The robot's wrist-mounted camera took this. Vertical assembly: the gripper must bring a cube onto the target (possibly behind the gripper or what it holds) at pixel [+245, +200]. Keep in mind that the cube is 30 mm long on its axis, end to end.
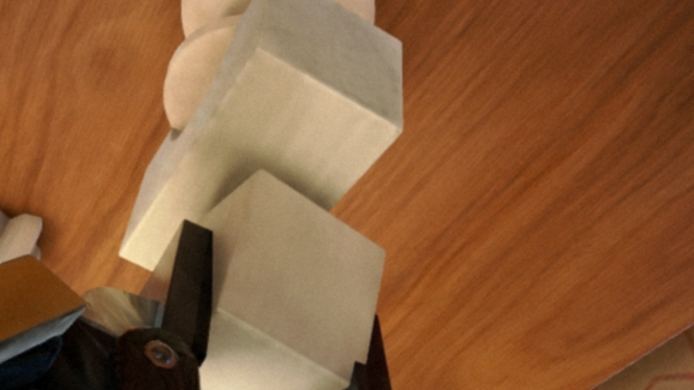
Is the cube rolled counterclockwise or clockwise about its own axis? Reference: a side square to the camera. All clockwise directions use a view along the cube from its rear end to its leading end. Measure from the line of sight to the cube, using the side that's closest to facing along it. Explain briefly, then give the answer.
Across its leading end, its midline runs from x=219, y=199 to x=339, y=276
Square to the camera, that would run from x=208, y=217 to x=354, y=260
So it's rolled about 26° clockwise
Answer: Clockwise

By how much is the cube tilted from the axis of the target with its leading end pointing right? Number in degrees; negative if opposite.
5

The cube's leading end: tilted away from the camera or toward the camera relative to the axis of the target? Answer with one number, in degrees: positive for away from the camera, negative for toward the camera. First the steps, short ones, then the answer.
If it were straight, the cube would be seen about 45° from end-on
It's seen about 54° from end-on
Its rear end leans 54 - 45 = 9° away from the camera, so its leading end points toward the camera
Answer: -9

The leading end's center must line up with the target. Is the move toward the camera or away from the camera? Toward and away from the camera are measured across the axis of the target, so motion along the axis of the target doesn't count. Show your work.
Leading end at x=281, y=239, target at x=245, y=200
Gap along the axis ≈ 4.6 mm
Pushed straight on, it lands at x=284, y=222
Its miss has a component of 14.1 px away from the camera
Scale that way ≈ 3.78 px/mm
Offset = 14.1 / 3.78 = 3.7 mm
Answer: Toward

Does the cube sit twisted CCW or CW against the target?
It sits twisted 7° CW.

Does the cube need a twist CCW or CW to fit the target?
It needs a 7° twist CCW.

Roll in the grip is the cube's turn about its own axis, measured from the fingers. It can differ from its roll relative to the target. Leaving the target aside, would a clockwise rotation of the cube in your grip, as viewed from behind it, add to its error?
Yes

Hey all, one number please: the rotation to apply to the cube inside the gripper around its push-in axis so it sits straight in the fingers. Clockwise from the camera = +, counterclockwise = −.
-8°

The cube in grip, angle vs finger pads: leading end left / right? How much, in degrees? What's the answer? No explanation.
0°

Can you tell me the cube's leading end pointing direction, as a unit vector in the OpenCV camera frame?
[0.25, -0.78, 0.58]

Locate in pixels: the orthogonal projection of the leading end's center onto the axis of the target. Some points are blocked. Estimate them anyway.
x=241, y=217

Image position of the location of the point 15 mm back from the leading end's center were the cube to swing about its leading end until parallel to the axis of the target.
x=271, y=298

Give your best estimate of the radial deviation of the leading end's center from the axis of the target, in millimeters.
9.0 mm
